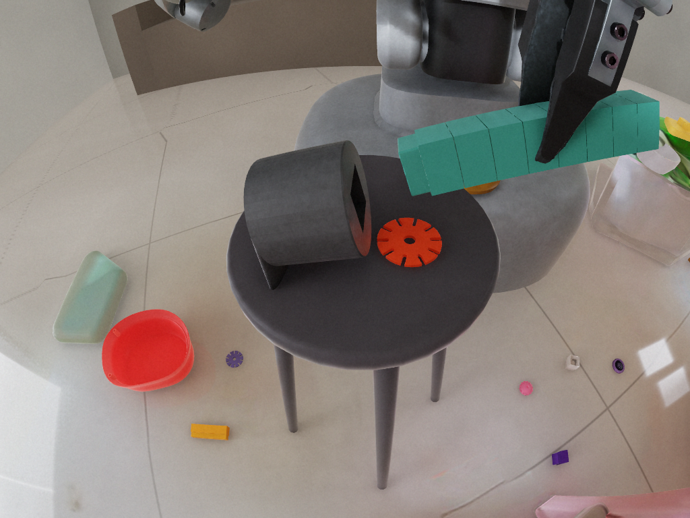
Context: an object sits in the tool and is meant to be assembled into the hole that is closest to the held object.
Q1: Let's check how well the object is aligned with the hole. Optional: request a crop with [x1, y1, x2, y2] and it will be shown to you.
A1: [280, 10, 620, 350]
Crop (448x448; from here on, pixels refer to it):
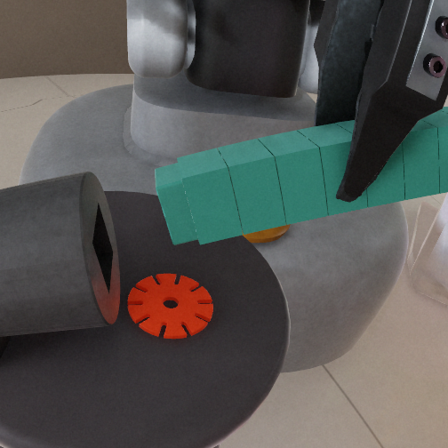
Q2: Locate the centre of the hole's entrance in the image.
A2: (103, 247)
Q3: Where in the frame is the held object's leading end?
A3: (163, 205)
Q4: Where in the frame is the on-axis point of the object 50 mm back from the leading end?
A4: (323, 168)
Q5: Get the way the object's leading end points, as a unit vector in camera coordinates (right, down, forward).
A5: [-0.93, 0.21, 0.31]
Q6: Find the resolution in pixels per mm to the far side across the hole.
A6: 0.6
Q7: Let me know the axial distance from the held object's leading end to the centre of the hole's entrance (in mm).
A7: 21 mm
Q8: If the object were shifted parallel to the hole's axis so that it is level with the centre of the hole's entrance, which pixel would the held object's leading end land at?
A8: (95, 215)
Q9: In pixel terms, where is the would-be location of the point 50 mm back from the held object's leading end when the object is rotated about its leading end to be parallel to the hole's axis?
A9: (326, 189)
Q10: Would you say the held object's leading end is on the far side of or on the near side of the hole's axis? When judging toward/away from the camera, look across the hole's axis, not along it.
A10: near side
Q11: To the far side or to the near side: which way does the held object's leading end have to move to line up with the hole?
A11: far side
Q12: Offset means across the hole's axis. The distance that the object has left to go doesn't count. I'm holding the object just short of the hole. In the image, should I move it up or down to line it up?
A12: down
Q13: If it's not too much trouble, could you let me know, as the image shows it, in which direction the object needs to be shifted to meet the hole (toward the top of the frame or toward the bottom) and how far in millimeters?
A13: Toward the bottom of the frame, 10 mm
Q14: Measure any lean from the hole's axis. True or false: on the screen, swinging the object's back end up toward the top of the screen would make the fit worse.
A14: True
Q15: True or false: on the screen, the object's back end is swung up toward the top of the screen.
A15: True
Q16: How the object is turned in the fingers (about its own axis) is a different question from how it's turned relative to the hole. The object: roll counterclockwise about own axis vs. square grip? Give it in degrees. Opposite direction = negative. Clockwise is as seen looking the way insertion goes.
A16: -7
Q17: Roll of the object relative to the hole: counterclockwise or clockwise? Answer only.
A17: clockwise
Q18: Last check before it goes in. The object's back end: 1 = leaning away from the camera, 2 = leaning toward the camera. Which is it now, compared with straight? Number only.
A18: 2
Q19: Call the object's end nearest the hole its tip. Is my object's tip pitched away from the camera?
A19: Yes.
